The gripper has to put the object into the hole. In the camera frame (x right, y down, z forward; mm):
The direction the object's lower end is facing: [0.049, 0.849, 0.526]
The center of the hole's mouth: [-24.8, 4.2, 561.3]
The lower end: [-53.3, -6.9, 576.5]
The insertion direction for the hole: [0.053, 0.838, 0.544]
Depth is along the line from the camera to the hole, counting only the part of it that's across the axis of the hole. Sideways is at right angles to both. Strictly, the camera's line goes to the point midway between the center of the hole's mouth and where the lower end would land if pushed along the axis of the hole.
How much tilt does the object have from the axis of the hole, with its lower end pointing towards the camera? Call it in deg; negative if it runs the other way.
1
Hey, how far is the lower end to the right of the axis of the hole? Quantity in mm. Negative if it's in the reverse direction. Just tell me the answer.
-26
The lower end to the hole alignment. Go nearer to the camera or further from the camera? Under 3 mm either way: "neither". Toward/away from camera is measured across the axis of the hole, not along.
Nearer
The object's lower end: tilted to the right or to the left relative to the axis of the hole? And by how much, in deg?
0°
